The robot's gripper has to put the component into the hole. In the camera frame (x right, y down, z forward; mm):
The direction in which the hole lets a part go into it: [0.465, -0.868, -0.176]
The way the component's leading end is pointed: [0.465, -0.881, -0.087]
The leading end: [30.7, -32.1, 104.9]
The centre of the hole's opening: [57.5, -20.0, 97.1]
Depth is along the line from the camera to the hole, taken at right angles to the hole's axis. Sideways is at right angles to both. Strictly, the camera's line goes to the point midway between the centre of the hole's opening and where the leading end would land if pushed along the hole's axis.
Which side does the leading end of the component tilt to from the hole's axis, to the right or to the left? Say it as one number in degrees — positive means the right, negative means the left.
-2
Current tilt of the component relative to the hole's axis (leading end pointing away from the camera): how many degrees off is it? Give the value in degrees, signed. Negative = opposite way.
5
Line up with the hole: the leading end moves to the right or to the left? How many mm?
Right, 30.2 mm
